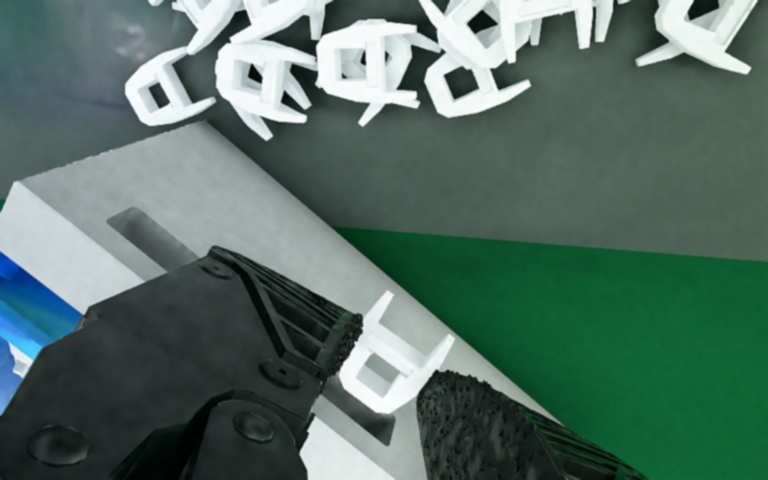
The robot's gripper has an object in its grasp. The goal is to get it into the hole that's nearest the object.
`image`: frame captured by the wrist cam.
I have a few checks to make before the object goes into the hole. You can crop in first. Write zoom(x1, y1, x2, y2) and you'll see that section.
zoom(230, 230, 480, 480)
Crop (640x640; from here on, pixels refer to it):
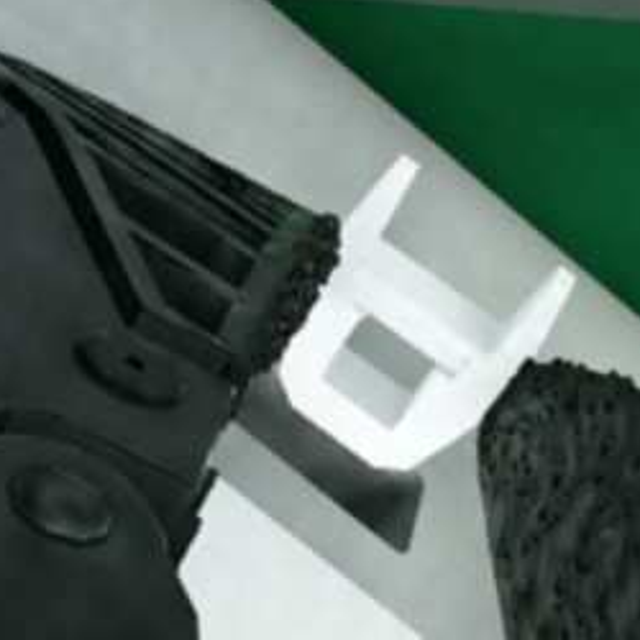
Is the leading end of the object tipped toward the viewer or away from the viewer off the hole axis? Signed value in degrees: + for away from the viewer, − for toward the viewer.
3.4
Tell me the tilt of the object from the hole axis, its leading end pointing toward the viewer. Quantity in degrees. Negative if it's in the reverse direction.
-3.4
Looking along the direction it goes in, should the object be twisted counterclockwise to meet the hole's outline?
Yes.
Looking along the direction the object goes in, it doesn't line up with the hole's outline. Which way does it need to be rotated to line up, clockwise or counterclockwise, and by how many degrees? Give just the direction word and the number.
counterclockwise 9.4
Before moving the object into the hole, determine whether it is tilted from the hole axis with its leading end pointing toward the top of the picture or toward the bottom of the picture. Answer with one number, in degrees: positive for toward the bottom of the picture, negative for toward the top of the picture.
10.6
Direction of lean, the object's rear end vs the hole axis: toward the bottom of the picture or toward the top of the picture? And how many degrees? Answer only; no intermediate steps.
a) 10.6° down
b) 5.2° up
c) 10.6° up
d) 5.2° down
c
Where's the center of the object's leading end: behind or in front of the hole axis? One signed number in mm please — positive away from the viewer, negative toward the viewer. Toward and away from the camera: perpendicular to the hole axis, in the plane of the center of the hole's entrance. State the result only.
-0.4
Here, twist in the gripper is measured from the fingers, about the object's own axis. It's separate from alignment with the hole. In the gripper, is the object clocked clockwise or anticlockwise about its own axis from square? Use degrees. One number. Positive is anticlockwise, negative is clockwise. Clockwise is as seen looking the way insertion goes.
-10.7
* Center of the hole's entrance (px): (322, 441)
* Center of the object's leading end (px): (342, 420)
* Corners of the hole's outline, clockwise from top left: (243, 330), (426, 478), (406, 559), (207, 400)
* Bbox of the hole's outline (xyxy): [207, 330, 426, 559]
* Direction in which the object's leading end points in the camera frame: [-0.47, 0.77, 0.43]
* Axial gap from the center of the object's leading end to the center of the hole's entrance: 4.3 mm
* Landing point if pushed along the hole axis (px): (318, 440)
